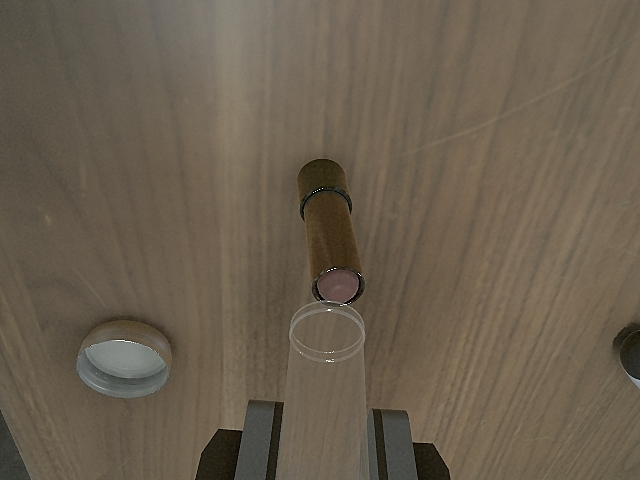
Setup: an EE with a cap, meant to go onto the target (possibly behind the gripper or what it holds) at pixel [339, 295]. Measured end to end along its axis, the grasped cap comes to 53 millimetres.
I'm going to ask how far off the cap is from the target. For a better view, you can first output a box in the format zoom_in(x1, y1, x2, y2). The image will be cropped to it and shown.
zoom_in(240, 220, 460, 440)
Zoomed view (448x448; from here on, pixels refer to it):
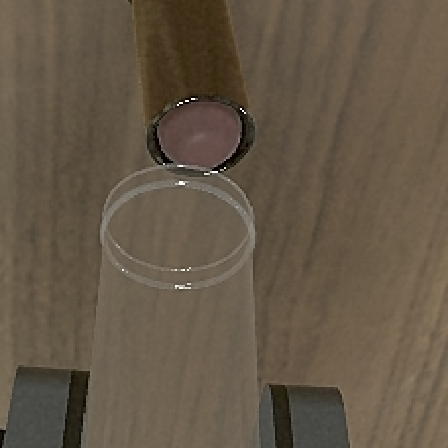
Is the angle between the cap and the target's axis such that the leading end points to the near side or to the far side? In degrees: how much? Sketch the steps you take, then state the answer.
If it were straight, the cap would be seen about 47° from end-on
It's seen about 46° from end-on
Its back end leans 47 - 46 = 1° to the near side, so its leading end points to the far side
Final answer: far side, 1°
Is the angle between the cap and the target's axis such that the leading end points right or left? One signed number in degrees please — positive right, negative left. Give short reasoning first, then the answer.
Leading end at [177, 218]
20 mm back along its center line: [173, 357]
If it were straight, that would be at [195, 358]
The difference has a component of 20.9 px left
At about 9.55 px/mm, that's 20.9 / 9.55 = 2.2 mm
Its back end leans asin(2.2 / 20) = 6° that way, so its leading end points right
Final answer: 6
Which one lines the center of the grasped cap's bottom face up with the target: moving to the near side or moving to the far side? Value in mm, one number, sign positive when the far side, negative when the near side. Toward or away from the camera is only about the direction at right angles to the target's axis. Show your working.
Leading end at [177, 218], target at [203, 154]
Gap along the axis ≈ 15.4 mm
Pushed straight on, it lands at [167, 132]
Its miss has a component of 26.4 px to the near side
Scale that way ≈ 5.55 px/mm
Offset = 26.4 / 5.55 = 4.8 mm
Final answer: 4.8
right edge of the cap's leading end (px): [253, 214]
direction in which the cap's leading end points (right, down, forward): [0.03, -0.59, 0.80]
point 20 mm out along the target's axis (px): [221, 269]
